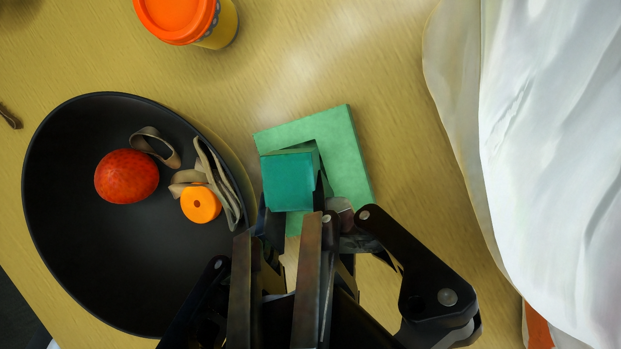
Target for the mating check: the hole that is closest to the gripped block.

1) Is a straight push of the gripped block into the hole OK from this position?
Not yet. Turn the gripped block 12 degrees counterclockwise, as seen from its tail end. Then push it straight in.

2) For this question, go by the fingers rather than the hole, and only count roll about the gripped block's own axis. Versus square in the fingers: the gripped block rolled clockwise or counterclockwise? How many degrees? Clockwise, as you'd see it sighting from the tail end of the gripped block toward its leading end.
Clockwise, 18 degrees
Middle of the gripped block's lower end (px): (297, 174)
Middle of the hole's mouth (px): (300, 171)
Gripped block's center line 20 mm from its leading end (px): (289, 182)
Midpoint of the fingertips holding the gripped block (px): (298, 190)
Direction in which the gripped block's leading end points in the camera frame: [0.21, -0.22, 0.95]
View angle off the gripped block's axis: 19 degrees
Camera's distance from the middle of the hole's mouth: 19.3 cm
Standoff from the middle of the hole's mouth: 6.4 mm
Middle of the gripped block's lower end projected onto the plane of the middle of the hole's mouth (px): (300, 172)
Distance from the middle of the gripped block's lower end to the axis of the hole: 0.6 mm
